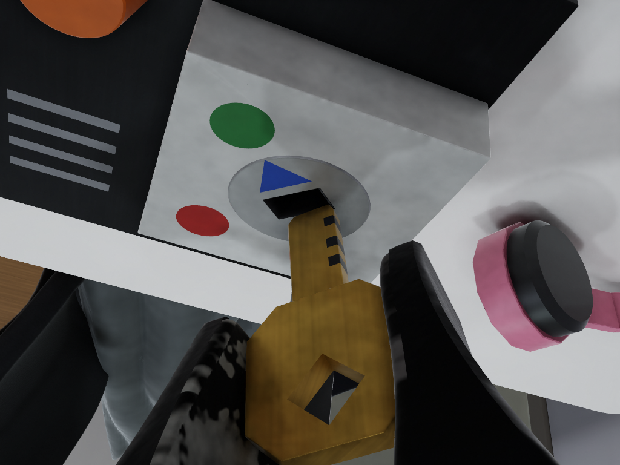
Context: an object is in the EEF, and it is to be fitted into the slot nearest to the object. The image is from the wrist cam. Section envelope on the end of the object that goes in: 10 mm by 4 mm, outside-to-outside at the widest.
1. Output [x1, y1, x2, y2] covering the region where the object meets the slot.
[200, 110, 470, 380]
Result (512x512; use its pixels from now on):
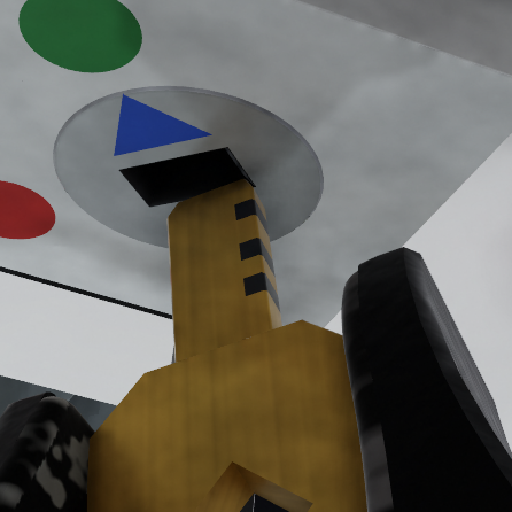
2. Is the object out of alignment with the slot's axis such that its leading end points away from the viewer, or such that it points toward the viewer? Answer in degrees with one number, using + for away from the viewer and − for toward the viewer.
15
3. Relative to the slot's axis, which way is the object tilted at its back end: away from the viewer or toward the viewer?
Toward
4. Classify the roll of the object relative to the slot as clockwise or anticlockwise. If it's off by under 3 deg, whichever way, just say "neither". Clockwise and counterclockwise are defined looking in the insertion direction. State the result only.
neither
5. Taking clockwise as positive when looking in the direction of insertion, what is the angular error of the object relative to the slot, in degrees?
2°
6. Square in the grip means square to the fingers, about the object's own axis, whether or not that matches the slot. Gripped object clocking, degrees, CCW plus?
-4°
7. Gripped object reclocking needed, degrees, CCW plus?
+4°
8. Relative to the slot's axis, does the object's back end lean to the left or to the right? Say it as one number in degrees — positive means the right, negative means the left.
9
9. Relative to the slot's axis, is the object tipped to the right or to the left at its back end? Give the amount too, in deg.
9 deg right
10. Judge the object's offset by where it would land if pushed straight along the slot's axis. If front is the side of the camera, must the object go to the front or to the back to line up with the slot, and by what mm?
To the back, 0.7 mm.
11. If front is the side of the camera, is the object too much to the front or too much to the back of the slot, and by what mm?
Too much to the front, 0.7 mm.
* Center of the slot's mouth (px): [187, 178]
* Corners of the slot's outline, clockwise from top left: [126, 172], [224, 151], [248, 184], [152, 203]
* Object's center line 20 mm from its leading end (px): [227, 329]
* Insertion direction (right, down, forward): [0.11, -0.82, 0.56]
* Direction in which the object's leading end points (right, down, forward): [-0.06, -0.67, 0.74]
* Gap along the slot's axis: 2.4 mm
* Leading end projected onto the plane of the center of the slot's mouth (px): [216, 178]
